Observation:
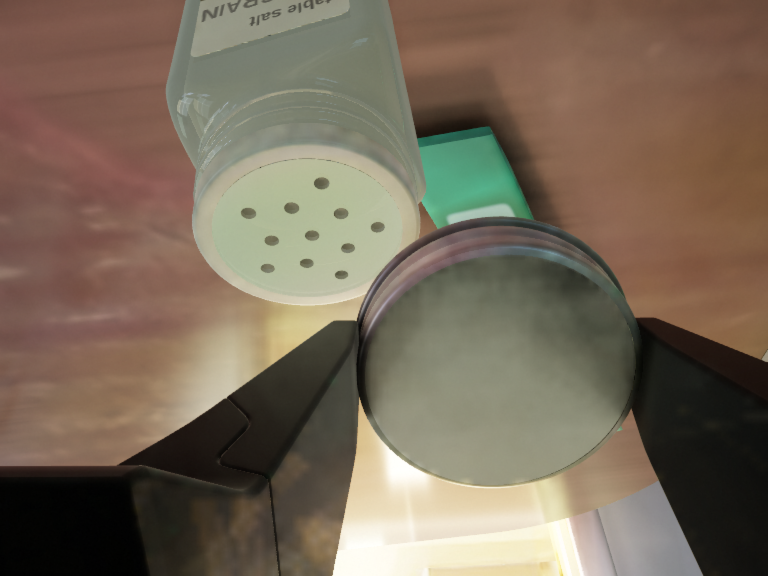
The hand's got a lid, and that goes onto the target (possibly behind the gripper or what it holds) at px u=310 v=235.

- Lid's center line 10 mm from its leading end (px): [497, 377]
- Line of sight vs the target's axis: 44.7°
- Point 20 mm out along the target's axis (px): [312, 327]
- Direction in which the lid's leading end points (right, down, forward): [0.03, -0.41, 0.91]
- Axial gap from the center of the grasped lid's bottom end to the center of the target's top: 2.01 cm
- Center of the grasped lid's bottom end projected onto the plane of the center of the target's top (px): [469, 256]
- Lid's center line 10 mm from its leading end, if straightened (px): [502, 397]
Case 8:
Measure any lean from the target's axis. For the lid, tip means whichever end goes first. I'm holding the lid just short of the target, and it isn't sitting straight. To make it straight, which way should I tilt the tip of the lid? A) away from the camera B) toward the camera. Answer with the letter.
B
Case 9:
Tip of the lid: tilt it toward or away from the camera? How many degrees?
Toward, 25.8°
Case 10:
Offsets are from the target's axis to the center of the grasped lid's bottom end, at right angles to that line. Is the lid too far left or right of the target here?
right
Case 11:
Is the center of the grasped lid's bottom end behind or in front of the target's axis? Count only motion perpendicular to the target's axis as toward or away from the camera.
Behind
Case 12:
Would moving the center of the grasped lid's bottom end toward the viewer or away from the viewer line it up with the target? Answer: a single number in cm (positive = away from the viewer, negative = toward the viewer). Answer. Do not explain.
-1.08
